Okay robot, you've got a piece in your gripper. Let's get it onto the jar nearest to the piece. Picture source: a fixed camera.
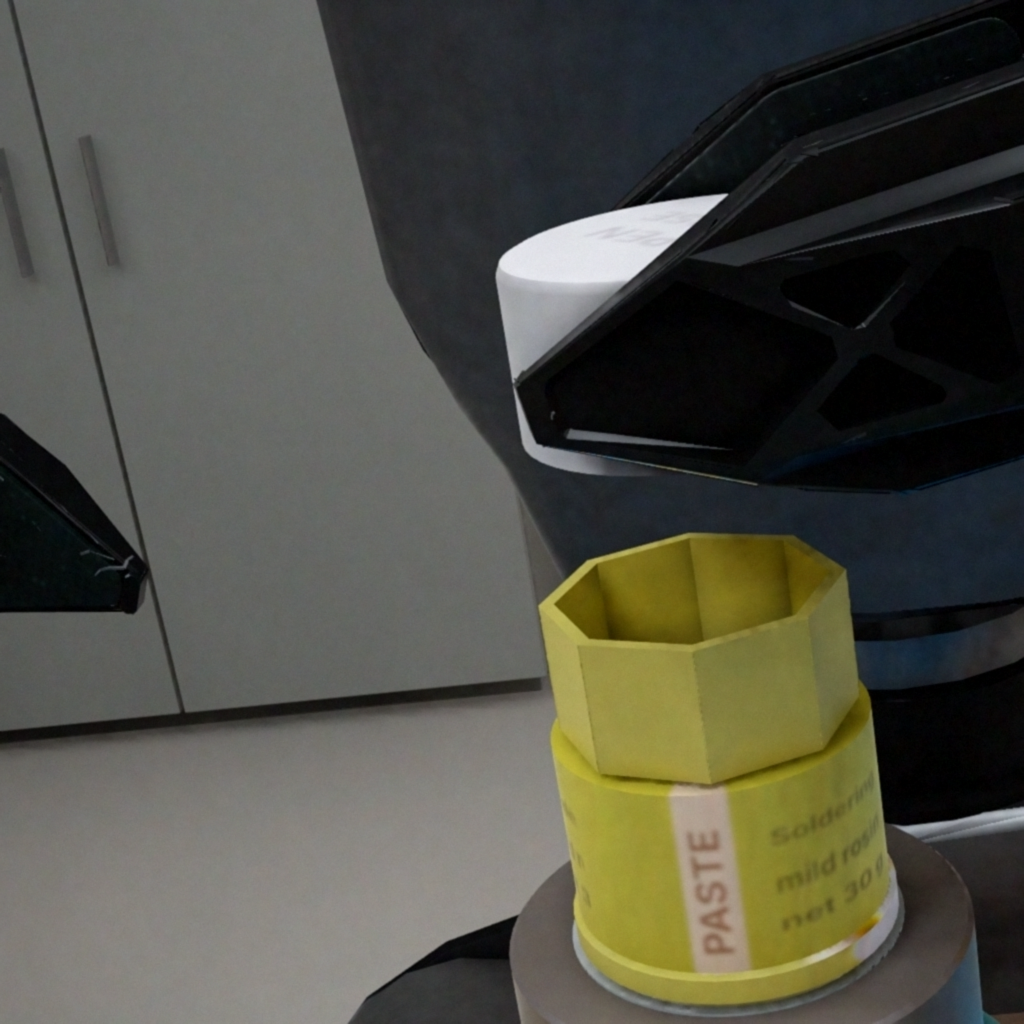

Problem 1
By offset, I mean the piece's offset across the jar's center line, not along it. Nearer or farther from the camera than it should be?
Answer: nearer
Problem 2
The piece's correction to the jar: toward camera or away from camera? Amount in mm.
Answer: Away from camera, 4.4 mm.
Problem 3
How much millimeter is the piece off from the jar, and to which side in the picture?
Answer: 3.6 mm to the right
